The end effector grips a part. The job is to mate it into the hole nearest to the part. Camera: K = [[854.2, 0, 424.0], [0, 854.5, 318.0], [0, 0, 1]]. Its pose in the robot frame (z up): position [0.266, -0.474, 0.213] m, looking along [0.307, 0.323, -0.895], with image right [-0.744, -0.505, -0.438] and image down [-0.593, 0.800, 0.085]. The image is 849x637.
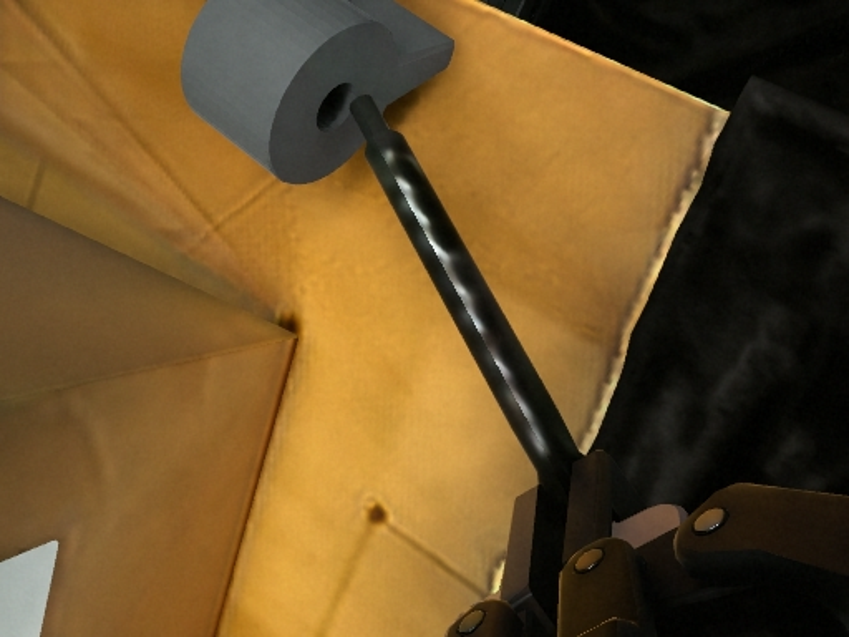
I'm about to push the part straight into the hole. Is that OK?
No. Swing the part's rear end 22° toward the top of the picture and 7° further from the camera, pivoting on its leading end. Shift the part 4 mm toward the bottom of the picture and 2 mm nearer to the camera. Then slide it straight in.
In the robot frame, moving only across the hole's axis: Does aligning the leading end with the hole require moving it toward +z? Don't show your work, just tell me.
Yes
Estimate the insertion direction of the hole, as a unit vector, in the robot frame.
[1.00, 0.00, 0.00]
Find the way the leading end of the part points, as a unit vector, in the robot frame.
[0.92, -0.34, -0.18]
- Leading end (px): (360, 103)
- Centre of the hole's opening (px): (336, 107)
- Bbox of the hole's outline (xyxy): [316, 82, 356, 132]
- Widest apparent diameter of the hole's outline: 57 px
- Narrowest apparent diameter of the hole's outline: 29 px
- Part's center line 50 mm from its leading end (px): (457, 280)
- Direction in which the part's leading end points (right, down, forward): [-0.44, -0.83, 0.34]
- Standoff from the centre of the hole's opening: 4 mm
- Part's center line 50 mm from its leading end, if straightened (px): (529, 224)
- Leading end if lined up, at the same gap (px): (347, 116)
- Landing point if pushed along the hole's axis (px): (349, 95)
